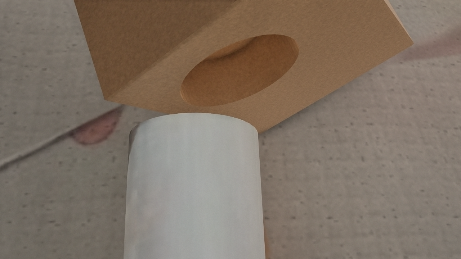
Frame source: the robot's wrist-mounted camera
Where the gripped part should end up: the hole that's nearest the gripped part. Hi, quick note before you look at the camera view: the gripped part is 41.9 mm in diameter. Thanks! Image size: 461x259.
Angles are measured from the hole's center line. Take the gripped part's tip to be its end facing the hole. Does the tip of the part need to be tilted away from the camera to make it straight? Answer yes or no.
no

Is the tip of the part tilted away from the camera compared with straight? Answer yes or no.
yes

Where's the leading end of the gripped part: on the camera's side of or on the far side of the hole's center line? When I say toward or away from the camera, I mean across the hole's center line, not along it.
camera's side

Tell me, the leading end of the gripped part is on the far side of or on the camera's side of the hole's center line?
camera's side

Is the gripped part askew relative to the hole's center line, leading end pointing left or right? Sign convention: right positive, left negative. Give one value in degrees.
19

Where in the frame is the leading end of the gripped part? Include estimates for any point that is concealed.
(194, 137)

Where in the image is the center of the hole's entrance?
(240, 73)

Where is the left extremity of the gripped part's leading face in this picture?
(132, 142)

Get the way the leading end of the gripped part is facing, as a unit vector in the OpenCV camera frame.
[-0.04, -0.93, 0.36]

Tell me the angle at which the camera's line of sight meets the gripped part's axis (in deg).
70°

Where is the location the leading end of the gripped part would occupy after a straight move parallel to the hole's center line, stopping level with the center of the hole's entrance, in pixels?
(177, 92)
